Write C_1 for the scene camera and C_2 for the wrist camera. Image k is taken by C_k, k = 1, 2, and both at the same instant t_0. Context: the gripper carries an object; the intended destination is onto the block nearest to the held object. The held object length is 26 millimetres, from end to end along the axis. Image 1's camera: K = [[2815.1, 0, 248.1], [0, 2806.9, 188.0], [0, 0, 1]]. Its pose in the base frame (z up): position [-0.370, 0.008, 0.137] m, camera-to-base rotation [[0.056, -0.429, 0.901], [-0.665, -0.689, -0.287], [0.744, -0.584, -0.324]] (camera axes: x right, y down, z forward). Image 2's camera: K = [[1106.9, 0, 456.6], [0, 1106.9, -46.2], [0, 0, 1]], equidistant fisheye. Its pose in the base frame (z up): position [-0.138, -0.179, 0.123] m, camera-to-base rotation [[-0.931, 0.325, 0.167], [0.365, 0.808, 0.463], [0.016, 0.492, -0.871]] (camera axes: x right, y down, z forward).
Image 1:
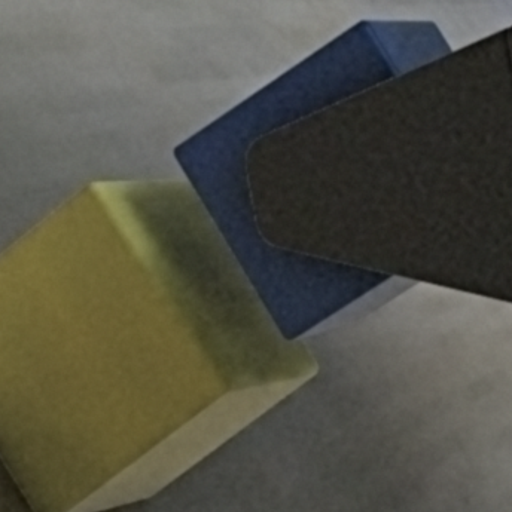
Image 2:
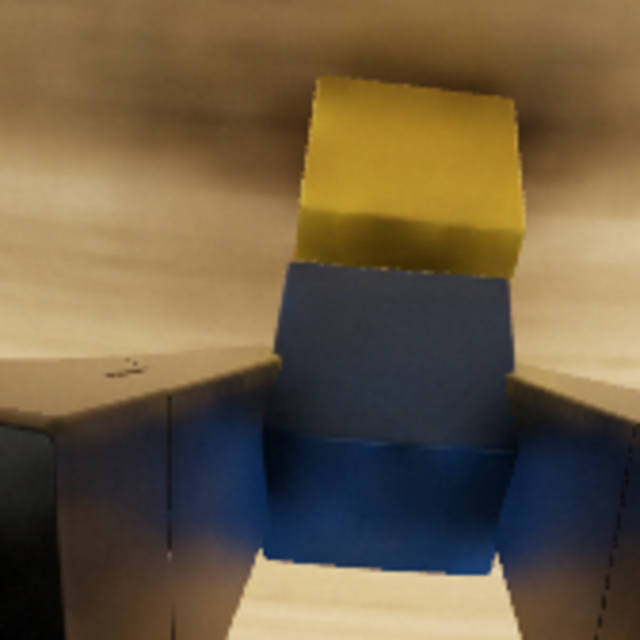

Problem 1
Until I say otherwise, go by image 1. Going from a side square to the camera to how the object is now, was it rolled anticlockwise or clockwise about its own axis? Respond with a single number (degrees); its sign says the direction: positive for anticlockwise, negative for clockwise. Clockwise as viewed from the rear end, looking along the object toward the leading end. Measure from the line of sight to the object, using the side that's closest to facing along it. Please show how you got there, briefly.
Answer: Across its leading end, its midline runs from [210, 145] to [323, 332]
Square to the camera, that would run from [206, 146] to [328, 330]
So it's rolled about 7° clockwise
Answer: -7

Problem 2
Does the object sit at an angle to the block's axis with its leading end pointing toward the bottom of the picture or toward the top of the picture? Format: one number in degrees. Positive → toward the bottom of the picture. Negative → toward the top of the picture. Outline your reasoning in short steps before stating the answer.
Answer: Leading end at [267, 238]
10 mm back along its center line: [339, 190]
If it were straight, that would be at [336, 185]
The difference has a component of 6.5 px toward the bottom of the picture
At about 9.22 px/mm, that's 6.5 / 9.22 = 0.7 mm
Its rear end leans asin(0.7 / 10) = 4° that way, so its leading end points toward the top of the picture
Answer: -4

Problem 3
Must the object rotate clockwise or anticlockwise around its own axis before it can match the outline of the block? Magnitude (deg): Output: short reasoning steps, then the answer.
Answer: Across its leading end, its midline runs from [210, 145] to [323, 332]
Matched to the block, that would run from [213, 145] to [321, 333]
So it's rolled about 3° anticlockwise
Answer: 3 degrees clockwise

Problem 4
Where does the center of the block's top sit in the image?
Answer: [211, 276]

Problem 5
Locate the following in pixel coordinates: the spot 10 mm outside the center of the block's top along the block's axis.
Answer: [279, 224]

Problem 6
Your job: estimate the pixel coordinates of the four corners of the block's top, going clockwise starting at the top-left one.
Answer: [90, 177], [195, 174], [325, 369], [229, 389]

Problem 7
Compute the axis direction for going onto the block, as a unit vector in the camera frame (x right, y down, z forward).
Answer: [-0.74, 0.58, 0.32]

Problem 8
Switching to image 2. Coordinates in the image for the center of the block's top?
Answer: [399, 297]

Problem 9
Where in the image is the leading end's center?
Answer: [391, 340]

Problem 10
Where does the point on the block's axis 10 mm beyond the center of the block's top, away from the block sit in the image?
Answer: [397, 357]

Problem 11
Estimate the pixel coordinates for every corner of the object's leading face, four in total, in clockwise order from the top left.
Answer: [287, 256], [511, 275], [485, 411], [284, 396]

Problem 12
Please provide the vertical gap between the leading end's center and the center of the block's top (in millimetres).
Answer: 7.6

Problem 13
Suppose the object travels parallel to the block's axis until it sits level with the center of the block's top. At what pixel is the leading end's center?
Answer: [393, 295]

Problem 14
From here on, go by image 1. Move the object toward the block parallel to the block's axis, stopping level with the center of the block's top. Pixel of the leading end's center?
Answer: [215, 278]
